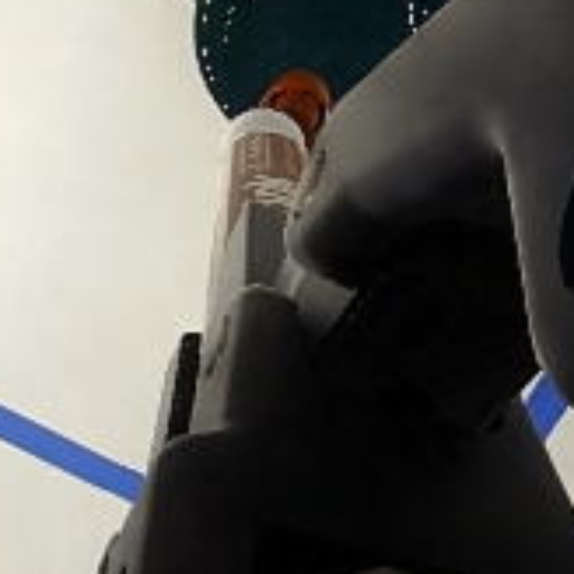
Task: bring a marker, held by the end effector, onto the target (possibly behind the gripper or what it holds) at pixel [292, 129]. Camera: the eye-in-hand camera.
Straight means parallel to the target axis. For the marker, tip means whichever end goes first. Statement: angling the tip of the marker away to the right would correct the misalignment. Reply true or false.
true

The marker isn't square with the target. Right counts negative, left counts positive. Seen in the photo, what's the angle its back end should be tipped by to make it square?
6°

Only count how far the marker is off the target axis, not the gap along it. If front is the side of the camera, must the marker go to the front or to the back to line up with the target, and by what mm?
To the front, 3.1 mm.

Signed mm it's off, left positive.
4.9 mm
